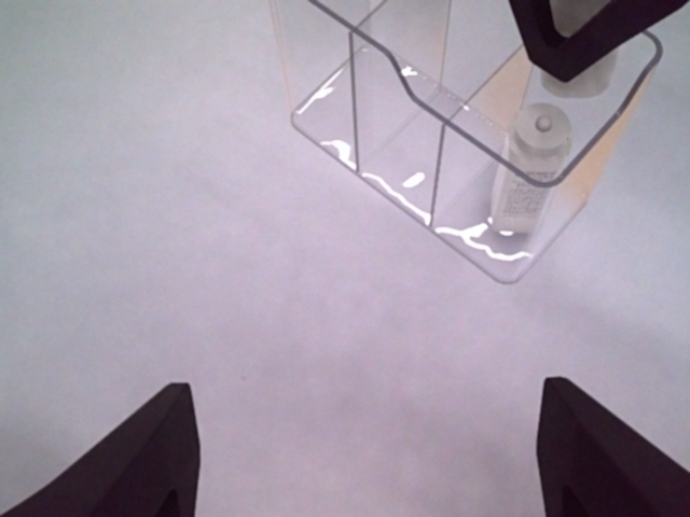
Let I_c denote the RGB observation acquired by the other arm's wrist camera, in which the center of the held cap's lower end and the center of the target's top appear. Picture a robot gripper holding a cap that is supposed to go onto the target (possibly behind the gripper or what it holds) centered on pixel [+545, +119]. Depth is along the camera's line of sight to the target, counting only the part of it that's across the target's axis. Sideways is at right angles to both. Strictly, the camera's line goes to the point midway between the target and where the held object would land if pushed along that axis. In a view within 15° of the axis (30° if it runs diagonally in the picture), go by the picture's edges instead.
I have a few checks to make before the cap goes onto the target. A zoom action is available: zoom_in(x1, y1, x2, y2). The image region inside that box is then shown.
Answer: zoom_in(510, 10, 660, 160)
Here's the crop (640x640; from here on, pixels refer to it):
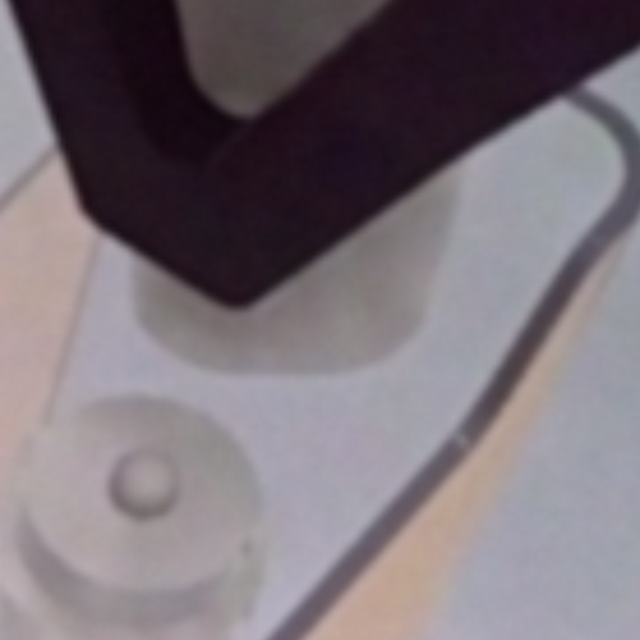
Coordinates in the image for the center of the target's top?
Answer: x=151, y=464
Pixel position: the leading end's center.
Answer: x=277, y=261
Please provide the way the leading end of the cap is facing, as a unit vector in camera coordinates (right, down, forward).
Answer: [0.11, 0.48, 0.87]
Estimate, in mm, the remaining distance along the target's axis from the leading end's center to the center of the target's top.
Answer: 21.6 mm
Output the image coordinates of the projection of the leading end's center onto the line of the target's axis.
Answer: x=205, y=305
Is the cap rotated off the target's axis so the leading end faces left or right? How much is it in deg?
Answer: right, 6°
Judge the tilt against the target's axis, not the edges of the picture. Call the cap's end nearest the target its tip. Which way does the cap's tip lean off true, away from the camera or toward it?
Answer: Toward
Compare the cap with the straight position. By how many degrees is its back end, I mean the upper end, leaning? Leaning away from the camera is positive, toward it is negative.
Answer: +3°
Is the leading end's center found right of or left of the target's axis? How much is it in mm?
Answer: right, 4.0 mm
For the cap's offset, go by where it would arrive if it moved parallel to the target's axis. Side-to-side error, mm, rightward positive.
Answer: 4.0 mm
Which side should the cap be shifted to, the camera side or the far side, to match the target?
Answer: The camera side, 5.8 mm.
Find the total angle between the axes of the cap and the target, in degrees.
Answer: 6°
